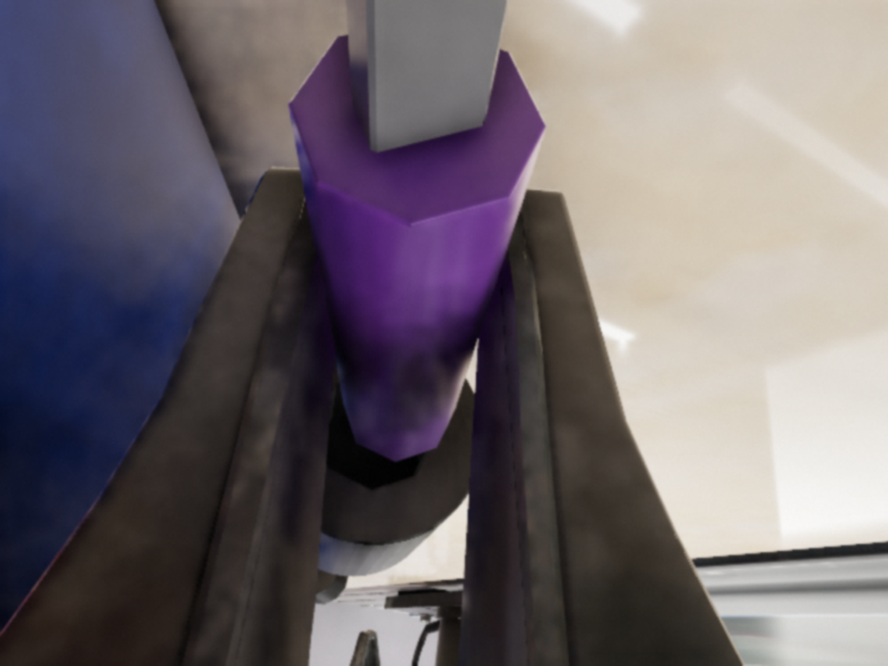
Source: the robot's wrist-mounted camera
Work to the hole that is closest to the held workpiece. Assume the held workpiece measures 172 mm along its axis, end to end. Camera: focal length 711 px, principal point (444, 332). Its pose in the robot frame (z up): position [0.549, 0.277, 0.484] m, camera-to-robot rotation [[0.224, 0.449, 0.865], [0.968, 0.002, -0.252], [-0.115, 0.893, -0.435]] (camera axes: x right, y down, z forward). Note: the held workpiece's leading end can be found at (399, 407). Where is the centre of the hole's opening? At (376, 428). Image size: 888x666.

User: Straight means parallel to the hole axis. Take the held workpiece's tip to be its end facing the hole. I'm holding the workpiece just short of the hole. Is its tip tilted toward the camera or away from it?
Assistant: Away from the camera.

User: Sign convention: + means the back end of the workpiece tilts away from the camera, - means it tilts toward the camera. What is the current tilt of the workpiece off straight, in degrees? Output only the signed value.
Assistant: -3.9

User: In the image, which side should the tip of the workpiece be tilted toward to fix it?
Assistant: Left

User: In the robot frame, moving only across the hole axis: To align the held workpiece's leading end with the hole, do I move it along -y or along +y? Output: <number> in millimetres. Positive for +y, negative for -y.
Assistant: -2.2

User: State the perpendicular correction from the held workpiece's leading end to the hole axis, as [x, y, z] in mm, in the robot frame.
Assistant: [-1.0, -2.2, 2.1]

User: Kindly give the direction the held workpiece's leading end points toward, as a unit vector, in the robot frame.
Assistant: [0.95, -0.31, -0.05]

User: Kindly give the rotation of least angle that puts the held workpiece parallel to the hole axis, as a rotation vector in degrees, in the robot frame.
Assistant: [-1, -3, -6]

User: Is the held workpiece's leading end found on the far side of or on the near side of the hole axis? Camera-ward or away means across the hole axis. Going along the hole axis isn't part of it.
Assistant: Far side

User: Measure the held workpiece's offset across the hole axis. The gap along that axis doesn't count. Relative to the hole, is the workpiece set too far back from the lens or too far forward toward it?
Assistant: Too far back from the lens, 2.6 mm.
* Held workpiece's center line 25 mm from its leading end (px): (403, 338)
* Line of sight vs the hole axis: 17.6 deg
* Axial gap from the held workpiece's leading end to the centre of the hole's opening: 4.3 mm
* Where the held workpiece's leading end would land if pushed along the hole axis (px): (395, 416)
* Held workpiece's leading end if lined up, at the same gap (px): (379, 419)
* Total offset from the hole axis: 3.2 mm
